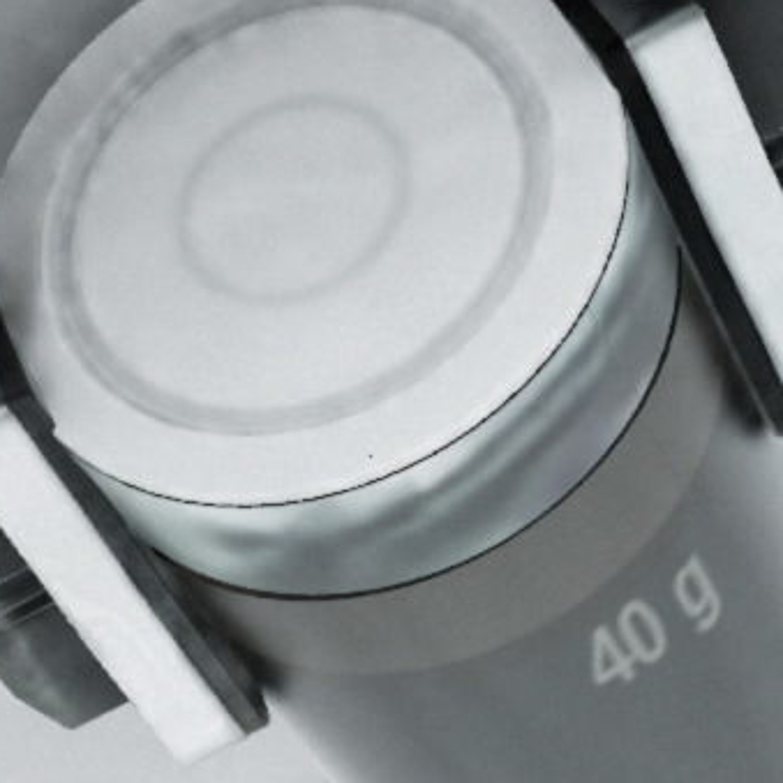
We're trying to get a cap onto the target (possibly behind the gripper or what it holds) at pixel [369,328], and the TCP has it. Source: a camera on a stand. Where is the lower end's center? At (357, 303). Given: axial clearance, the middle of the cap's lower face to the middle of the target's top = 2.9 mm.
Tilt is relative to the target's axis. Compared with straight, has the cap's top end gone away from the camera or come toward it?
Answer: Toward

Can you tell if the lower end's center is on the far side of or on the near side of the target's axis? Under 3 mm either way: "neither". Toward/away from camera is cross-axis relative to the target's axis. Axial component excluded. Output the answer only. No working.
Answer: neither
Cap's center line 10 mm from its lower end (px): (306, 222)
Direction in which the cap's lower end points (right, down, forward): [0.42, 0.48, 0.77]
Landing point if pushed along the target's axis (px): (373, 329)
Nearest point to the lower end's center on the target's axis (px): (353, 302)
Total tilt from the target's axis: 6°
